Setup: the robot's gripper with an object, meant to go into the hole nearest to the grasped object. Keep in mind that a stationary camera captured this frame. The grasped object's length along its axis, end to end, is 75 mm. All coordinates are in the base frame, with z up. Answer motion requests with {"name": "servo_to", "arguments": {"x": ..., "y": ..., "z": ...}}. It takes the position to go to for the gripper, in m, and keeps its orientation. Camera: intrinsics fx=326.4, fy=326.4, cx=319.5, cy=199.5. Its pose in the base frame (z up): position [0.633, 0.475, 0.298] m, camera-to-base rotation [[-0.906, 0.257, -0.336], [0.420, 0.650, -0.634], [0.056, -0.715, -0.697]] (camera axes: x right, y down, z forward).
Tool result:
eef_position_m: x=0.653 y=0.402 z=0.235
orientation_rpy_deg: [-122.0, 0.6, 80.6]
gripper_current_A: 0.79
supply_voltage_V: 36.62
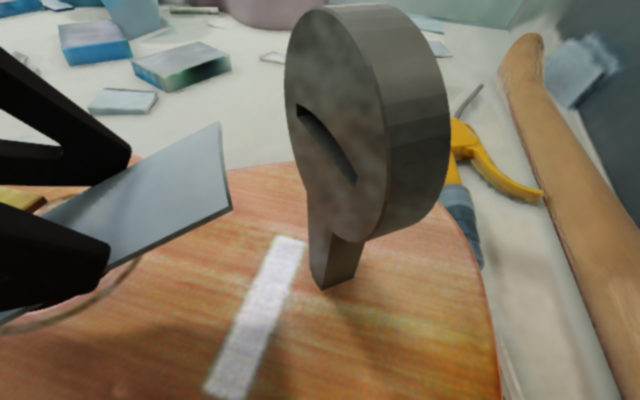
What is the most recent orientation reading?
[-122.0, 0.6, 80.6]
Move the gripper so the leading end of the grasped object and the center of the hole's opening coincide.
{"name": "servo_to", "arguments": {"x": 0.626, "y": 0.402, "z": 0.235}}
